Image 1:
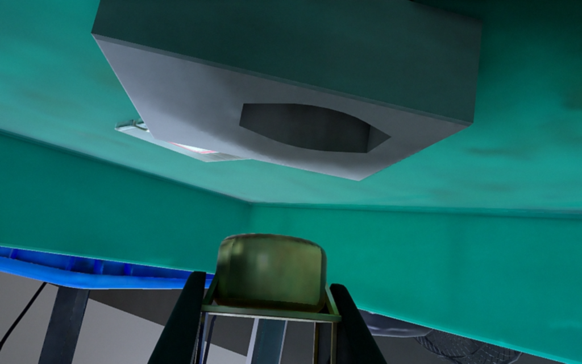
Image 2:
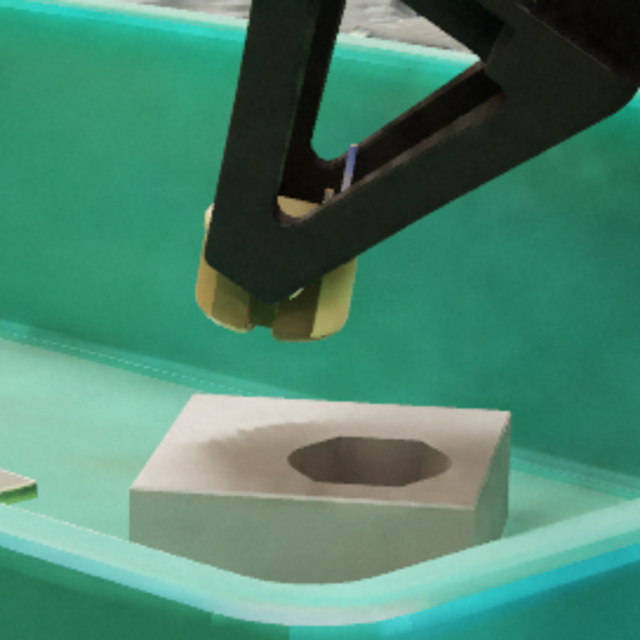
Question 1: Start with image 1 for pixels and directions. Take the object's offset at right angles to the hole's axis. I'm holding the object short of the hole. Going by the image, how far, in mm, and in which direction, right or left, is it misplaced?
4 mm, left

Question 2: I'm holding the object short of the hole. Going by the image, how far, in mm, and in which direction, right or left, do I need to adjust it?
4 mm, right

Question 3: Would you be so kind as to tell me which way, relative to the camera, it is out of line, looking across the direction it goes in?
Away from the camera

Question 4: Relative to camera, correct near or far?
Near

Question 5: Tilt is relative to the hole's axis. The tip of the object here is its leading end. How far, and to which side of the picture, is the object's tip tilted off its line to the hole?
5.4° to the left

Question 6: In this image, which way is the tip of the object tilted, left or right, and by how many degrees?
Left, 5.4 degrees

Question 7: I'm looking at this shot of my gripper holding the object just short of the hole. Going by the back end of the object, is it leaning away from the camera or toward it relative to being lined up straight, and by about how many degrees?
Toward the camera, 8.7°
